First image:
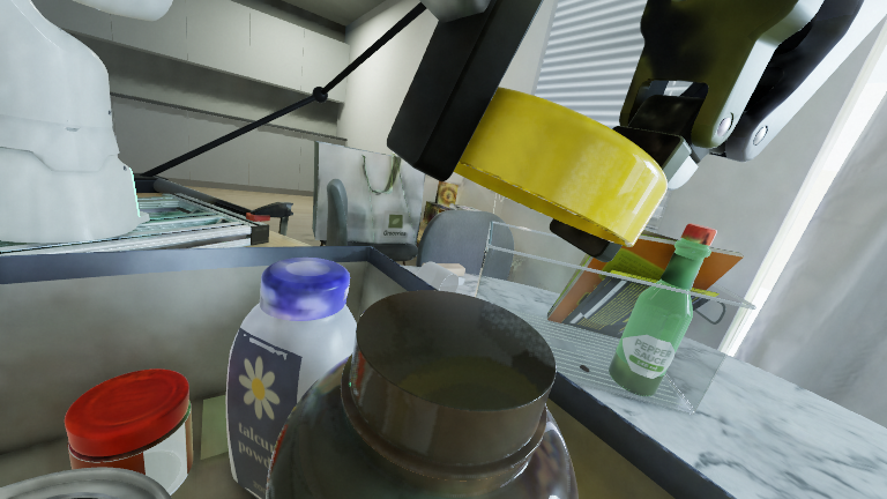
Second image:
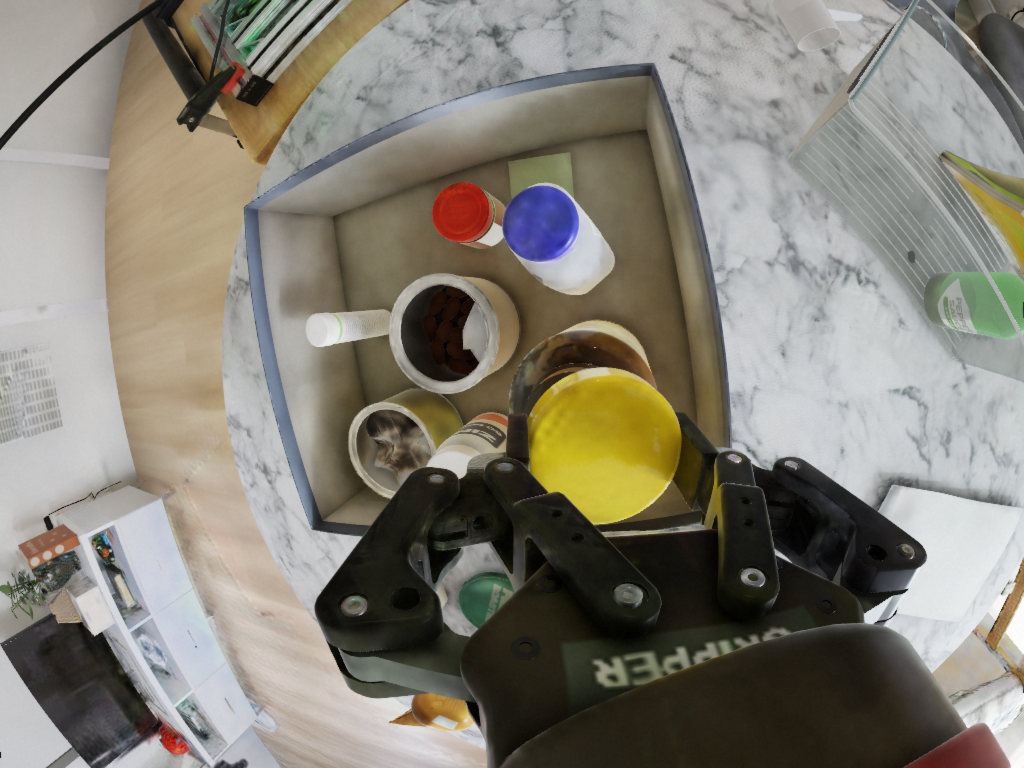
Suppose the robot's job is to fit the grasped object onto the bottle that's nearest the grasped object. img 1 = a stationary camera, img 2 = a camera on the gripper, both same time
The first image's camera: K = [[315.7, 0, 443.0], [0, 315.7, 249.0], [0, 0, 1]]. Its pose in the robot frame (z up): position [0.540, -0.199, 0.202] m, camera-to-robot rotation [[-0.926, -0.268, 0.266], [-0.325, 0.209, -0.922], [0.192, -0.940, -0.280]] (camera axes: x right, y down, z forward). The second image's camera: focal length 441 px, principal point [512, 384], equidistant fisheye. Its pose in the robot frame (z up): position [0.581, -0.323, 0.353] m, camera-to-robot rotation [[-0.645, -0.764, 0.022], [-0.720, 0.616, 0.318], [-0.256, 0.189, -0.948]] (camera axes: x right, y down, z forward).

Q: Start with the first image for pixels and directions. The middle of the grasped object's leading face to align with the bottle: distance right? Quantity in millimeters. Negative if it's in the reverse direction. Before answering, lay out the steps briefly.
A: Leading end at [518, 198], bottle at [458, 332]
Gap along the axis ≈ 34.7 mm
Pushed straight on, it lands at [487, 317]
Its miss has a component of 24.4 px right
Scale that way ≈ 3.76 px/mm
Offset = 24.4 / 3.76 = 6.5 mm
Answer: -6.5
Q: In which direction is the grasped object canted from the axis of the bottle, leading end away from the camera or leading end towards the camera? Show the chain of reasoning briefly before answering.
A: If it were straight, the grasped object would be seen about 85° from end-on
It's seen about 93° from end-on
Its back end leans 93 - 85 = 8° away from the camera, so its leading end points towards the camera
Answer: towards
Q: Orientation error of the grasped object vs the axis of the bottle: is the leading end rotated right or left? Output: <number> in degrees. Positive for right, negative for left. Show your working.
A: Leading end at [518, 198]
10 mm back along its center line: [537, 161]
If it were straight, that would be at [529, 158]
The difference has a component of 8.7 px right
At about 4.12 px/mm, that's 8.7 / 4.12 = 2.1 mm
Its back end leans asin(2.1 / 10) = 12° that way, so its leading end points left
Answer: -12
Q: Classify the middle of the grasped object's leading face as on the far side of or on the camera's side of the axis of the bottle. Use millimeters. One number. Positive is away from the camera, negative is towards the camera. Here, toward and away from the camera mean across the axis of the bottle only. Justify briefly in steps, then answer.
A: The first image: leading end at [518, 198], bottle at [458, 332]
The second image: leading end at [598, 441], bottle at [575, 425]
Let g be the gap along the axis, d the offset away from the first image's camera, and s the offset to the right in the first image
s ≈ 6.5 mm
In the first image it looks 36.0 mm out along the axis: 0.87 g + 0.5 d - 0.02 s = 36.0
In the second image it looks 1.8 mm out along the axis: 0.3 g - 0.89 d + 0.34 s = 1.8
Solving: g = 34.6 mm, d = 12.1 mm
Answer: 12.1
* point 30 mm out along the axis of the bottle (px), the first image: [485, 217]
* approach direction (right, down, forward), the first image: [-0.19, 0.94, 0.28]
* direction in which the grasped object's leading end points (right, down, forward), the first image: [-0.41, 0.89, 0.19]
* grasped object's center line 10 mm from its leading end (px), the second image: [603, 451]
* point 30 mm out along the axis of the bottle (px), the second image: [565, 447]
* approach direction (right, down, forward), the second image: [0.26, -0.19, 0.95]
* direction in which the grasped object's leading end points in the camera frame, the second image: [0.02, -0.24, 0.97]
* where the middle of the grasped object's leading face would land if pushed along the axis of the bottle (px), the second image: [603, 417]
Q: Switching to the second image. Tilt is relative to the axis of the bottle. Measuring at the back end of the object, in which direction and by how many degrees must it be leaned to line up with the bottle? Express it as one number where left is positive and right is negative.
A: +14°
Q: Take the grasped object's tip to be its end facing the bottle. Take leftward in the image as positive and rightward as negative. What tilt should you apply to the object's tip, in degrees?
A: -14°
